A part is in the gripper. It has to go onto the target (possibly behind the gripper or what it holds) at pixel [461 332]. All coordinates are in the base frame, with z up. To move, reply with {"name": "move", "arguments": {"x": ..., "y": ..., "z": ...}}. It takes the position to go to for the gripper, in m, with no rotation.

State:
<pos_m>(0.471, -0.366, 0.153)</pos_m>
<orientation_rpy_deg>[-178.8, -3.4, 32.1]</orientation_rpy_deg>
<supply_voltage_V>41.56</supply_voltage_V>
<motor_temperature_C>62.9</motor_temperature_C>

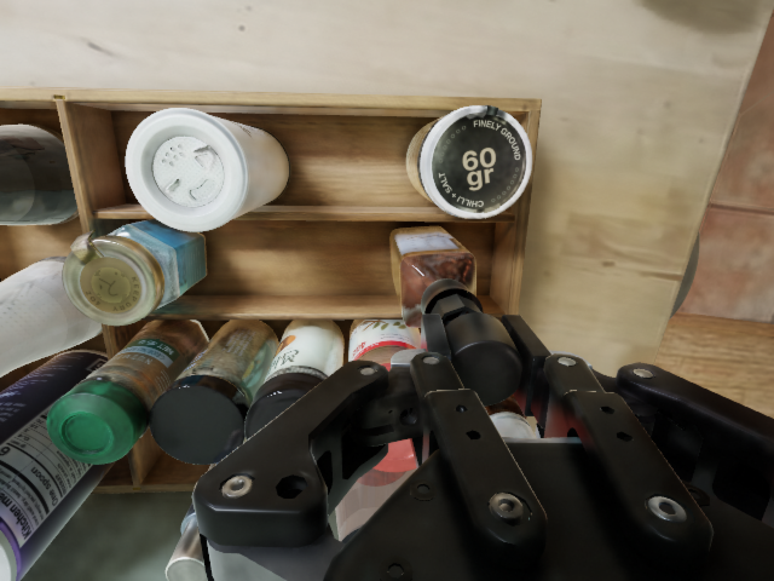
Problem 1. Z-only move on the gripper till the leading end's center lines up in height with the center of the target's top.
{"name": "move", "arguments": {"x": 0.471, "y": -0.366, "z": 0.144}}
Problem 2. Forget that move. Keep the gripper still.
{"name": "move", "arguments": {"x": 0.471, "y": -0.366, "z": 0.153}}
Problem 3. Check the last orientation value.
[-178.8, -3.4, 32.1]
